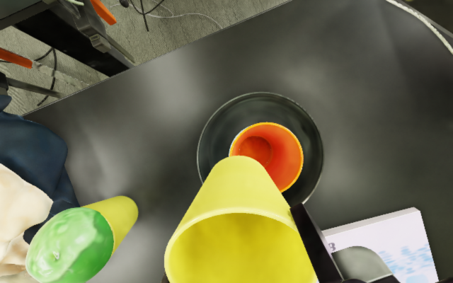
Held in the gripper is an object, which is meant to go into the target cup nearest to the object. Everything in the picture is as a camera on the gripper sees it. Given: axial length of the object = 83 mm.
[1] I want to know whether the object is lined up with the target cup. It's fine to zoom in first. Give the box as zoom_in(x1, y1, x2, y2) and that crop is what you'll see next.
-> zoom_in(70, 43, 310, 283)
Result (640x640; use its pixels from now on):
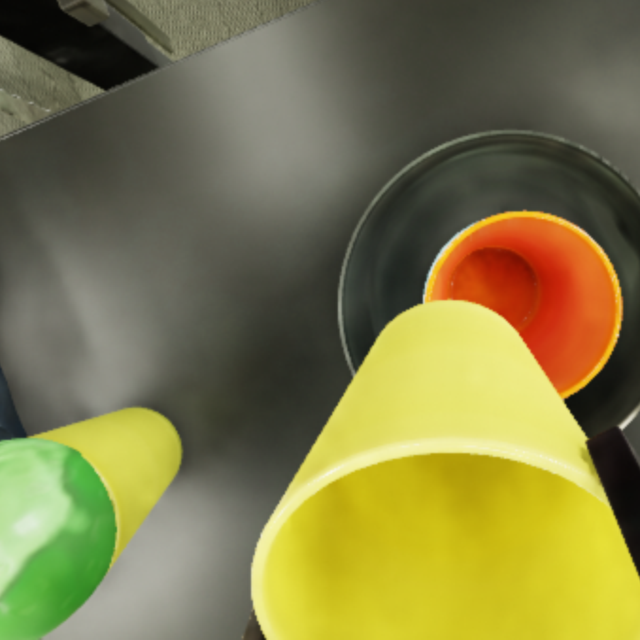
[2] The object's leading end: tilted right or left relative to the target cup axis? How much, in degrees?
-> 2 degrees right
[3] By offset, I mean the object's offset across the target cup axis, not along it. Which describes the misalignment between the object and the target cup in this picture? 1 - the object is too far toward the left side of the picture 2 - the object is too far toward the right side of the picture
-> 1
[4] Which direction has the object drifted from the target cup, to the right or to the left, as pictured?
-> It has drifted to the left.
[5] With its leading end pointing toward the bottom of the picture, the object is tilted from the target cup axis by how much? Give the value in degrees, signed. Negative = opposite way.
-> -18
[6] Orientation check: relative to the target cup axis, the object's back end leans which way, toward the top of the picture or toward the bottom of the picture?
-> Down
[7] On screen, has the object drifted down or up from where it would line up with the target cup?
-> Down
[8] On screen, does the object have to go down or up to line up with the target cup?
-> Up
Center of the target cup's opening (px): (523, 310)
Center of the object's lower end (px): (448, 370)
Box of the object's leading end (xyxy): [370, 298, 528, 434]
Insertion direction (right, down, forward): [0.01, -0.03, 1.00]
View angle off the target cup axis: 14 degrees
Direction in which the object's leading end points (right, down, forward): [0.05, -0.34, 0.94]
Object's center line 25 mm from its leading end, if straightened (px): (453, 390)
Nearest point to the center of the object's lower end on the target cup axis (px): (537, 318)
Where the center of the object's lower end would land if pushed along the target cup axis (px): (445, 355)
